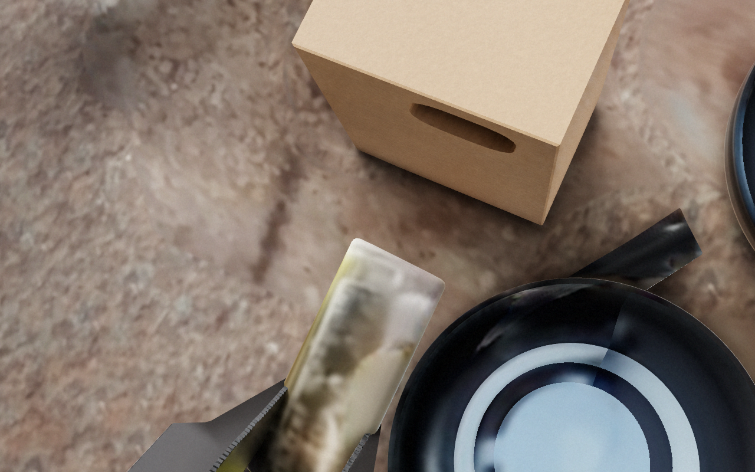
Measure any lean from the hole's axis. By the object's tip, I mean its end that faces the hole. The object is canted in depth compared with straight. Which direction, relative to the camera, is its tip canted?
Toward the camera
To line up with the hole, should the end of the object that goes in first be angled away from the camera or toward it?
away
